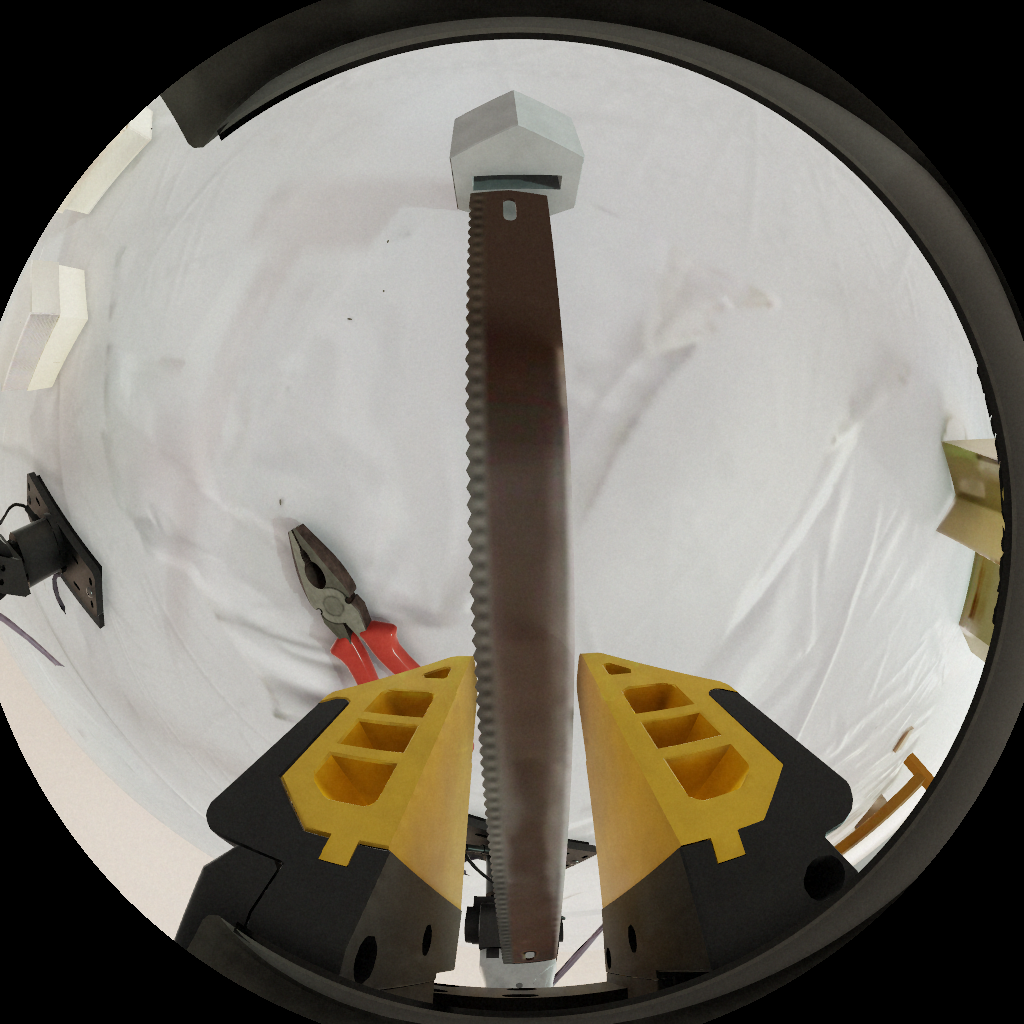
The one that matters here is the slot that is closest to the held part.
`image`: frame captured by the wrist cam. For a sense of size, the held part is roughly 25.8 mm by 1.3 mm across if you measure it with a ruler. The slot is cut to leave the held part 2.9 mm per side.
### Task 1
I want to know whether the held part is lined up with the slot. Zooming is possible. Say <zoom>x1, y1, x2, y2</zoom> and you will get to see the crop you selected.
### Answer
<zoom>330, 150, 650, 470</zoom>
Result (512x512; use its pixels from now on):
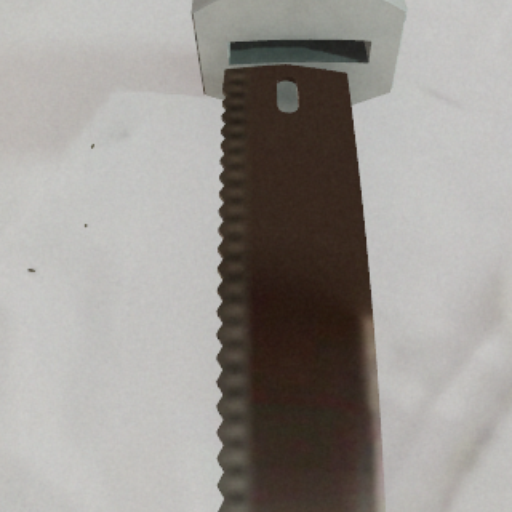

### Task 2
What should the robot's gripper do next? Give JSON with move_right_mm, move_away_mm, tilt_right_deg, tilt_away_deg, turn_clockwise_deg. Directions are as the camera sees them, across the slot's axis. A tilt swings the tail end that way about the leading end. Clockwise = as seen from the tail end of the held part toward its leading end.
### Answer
{"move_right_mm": 3.1, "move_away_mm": 2.2, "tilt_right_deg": 1, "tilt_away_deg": -3, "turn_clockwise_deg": -4}
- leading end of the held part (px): (286, 66)
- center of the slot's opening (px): (299, 51)
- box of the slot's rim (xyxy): [226, 40, 371, 65]
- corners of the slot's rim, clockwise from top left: (226, 42), (371, 40), (368, 63), (229, 65)
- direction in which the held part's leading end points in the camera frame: [-0.03, -1.00, 0.03]
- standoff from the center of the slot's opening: 9.0 mm
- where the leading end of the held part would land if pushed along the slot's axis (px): (284, 44)
